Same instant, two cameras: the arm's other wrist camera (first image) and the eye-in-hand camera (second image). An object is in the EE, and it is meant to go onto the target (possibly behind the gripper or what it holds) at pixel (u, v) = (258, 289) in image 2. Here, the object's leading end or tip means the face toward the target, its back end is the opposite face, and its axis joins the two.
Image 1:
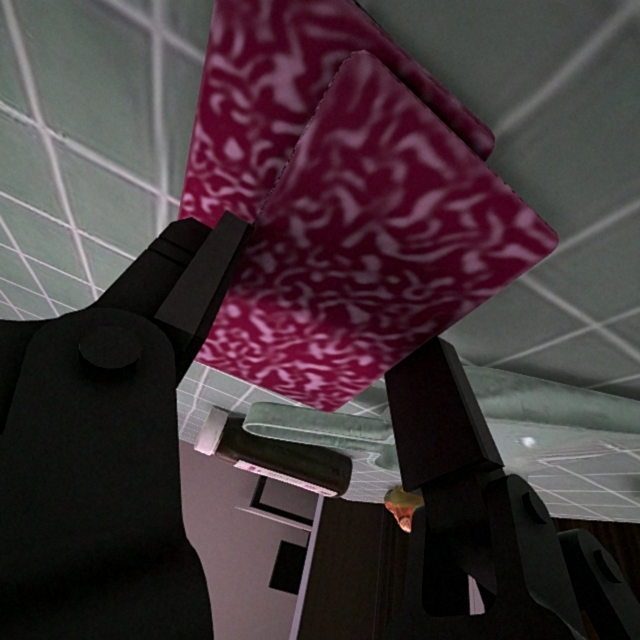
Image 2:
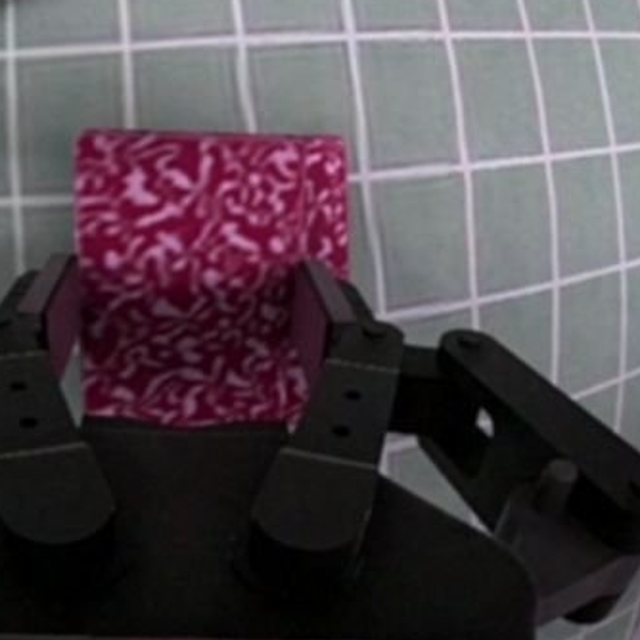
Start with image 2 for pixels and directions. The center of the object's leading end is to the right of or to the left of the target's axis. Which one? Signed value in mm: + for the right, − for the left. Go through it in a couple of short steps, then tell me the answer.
Leading end at (187, 298), target at (258, 289)
Gap along the axis ≈ 17.9 mm
Pushed straight on, it lands at (183, 289)
Its miss has a component of 75.5 px to the left
Scale that way ≈ 3.39 px/mm
Offset = 75.5 / 3.39 = 22.3 mm
=> -22.3

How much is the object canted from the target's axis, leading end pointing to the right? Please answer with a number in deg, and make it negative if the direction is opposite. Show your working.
Leading end at (187, 298)
10 mm back along its center line: (187, 315)
If it were straight, that would be at (190, 304)
The difference has a component of 3.0 px to the left
At about 4.07 px/mm, that's 3.0 / 4.07 = 0.7 mm
Its back end leans asin(0.7 / 10) = 4° that way, so its leading end points to the right
=> 4

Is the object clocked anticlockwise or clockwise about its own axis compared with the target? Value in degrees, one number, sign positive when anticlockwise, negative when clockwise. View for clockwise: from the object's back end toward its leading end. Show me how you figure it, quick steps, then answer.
Across its leading end, its midline runs from (79, 293) to (295, 299)
Matched to the target, that would run from (79, 295) to (295, 297)
So it's rolled about 1° clockwise
=> -1

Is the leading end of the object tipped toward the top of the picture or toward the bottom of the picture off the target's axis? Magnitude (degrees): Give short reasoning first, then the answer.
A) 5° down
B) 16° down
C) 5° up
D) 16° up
Leading end at (187, 298)
10 mm back along its center line: (187, 315)
If it were straight, that would be at (190, 304)
The difference has a component of 11.1 px toward the bottom of the picture
At about 3.96 px/mm, that's 11.1 / 3.96 = 2.8 mm
Its back end leans asin(2.8 / 10) = 16° that way, so its leading end points toward the top of the picture
=> D
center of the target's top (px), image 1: (285, 217)
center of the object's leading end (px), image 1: (335, 305)
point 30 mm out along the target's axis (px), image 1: (243, 296)
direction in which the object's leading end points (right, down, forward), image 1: [0.04, -0.67, 0.74]
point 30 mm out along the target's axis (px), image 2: (281, 304)
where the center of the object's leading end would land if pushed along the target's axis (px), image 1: (348, 260)

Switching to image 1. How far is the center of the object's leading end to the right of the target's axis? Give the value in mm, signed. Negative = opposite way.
21.6
